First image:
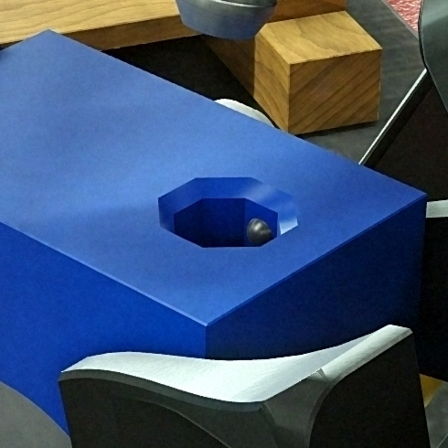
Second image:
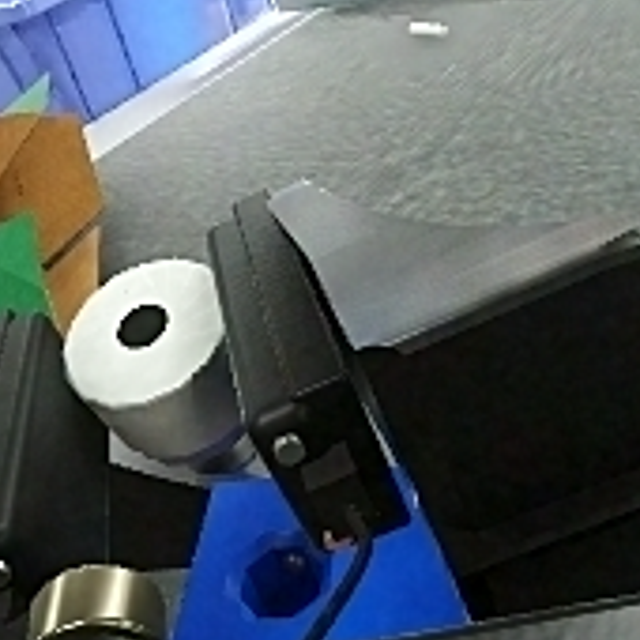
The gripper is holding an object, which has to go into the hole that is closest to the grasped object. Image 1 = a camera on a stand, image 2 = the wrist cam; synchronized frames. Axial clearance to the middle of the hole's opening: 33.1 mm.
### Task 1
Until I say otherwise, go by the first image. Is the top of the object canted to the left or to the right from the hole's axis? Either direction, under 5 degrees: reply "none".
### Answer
Right
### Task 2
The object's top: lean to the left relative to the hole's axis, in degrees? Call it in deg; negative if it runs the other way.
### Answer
-10
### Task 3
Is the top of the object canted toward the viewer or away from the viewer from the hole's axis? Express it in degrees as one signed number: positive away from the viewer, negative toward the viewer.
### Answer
14
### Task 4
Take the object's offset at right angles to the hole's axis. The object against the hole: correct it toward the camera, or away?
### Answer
away
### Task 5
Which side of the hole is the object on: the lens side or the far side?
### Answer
the lens side
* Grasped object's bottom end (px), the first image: (218, 29)
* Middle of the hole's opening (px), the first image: (227, 212)
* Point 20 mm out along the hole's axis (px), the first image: (229, 101)
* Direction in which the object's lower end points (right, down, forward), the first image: [-0.19, 0.92, 0.34]
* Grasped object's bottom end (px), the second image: (230, 448)
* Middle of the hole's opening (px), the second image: (277, 574)
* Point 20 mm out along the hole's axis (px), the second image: (248, 508)
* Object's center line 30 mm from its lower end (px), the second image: (162, 353)
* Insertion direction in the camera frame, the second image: [0.30, 0.77, 0.56]
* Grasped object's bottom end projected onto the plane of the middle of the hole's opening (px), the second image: (281, 563)
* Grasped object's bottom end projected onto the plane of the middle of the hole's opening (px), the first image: (215, 217)
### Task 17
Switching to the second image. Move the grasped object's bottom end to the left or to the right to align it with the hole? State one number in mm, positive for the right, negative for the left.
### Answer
-1.5
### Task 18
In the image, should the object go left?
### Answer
Yes
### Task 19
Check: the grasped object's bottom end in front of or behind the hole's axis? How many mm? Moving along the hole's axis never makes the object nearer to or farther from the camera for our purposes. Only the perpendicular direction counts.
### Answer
Behind, 2.2 mm
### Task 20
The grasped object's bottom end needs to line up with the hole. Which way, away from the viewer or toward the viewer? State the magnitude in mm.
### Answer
Toward, 2.2 mm
